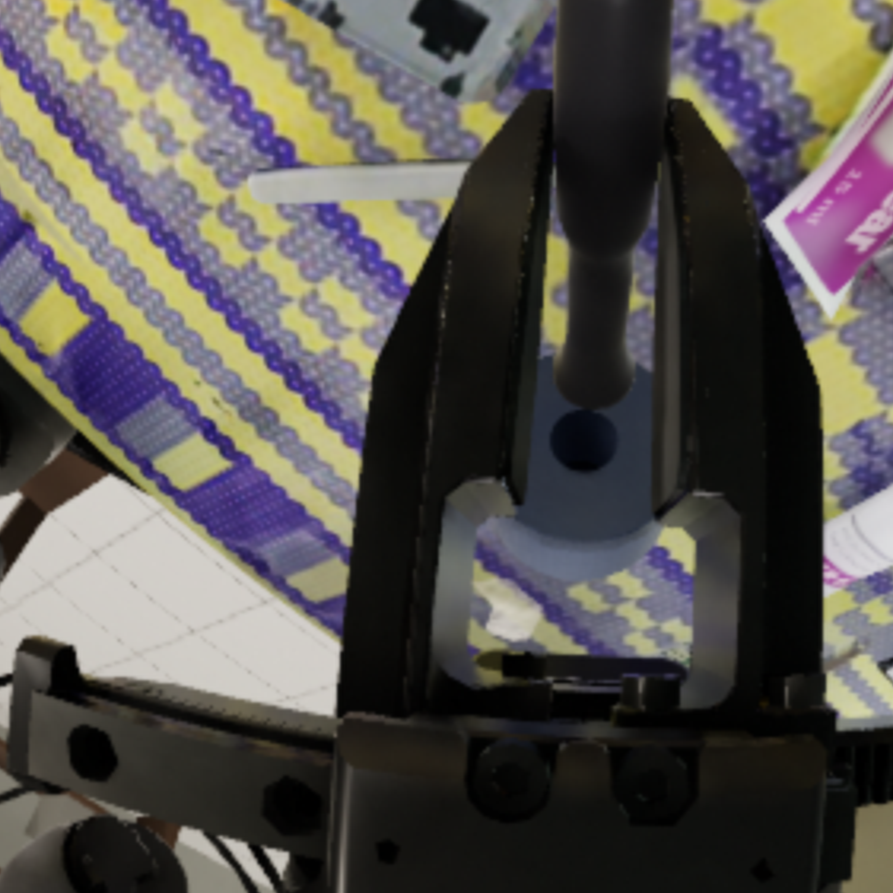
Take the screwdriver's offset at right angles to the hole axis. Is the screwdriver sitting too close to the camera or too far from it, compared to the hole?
Too close
